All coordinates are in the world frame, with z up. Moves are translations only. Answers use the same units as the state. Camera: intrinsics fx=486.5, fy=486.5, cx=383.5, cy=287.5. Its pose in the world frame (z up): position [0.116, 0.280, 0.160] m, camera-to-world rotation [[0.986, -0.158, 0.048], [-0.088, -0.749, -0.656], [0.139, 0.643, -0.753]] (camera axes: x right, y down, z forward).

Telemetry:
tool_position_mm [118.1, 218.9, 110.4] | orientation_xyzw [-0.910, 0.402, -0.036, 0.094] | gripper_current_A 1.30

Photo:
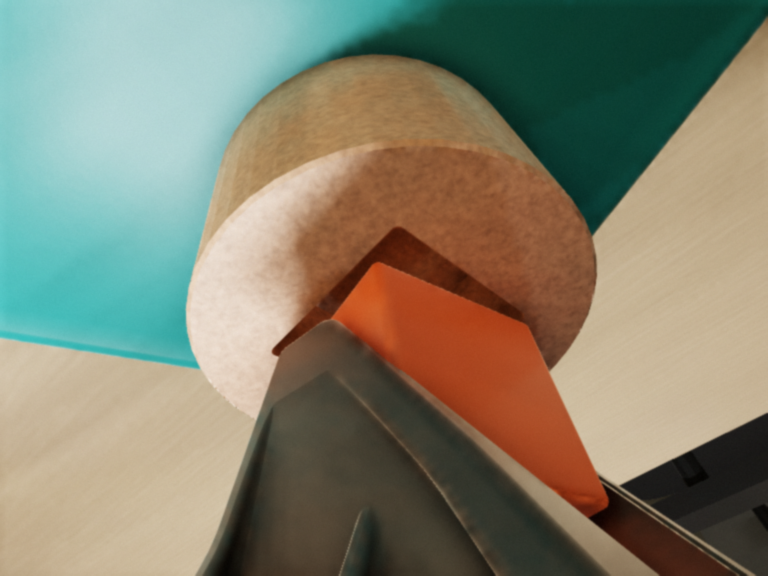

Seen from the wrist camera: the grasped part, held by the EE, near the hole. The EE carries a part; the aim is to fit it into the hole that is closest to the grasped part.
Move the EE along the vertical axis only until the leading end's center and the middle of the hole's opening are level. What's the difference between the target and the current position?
[0.0, 0.0, -2.5]
